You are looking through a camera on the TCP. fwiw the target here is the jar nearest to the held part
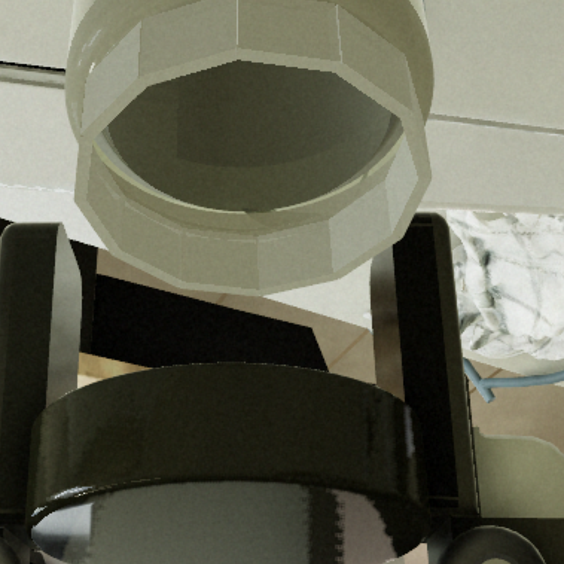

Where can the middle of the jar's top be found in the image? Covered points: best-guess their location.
(249, 189)

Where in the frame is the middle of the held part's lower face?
(225, 441)

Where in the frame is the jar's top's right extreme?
(429, 185)

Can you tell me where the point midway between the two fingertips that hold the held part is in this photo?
(224, 236)

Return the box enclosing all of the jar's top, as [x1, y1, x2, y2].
[73, 51, 429, 294]

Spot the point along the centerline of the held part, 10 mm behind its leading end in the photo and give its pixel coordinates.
(226, 525)

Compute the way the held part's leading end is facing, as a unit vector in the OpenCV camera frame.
[0.00, -0.90, 0.43]

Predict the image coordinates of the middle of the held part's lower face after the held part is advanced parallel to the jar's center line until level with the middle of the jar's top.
(224, 308)

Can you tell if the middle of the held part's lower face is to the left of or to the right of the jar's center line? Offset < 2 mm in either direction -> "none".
Left

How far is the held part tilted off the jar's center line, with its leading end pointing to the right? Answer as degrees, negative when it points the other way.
0

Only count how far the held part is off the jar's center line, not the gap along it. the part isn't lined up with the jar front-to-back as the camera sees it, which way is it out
back, away from the camera

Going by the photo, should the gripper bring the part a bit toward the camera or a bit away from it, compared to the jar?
A bit toward the camera, 21.7 mm.

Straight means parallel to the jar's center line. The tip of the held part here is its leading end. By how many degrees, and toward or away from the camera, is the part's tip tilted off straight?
9 degrees, toward the camera.

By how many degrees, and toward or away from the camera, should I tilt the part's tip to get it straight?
9 degrees, away from the camera.
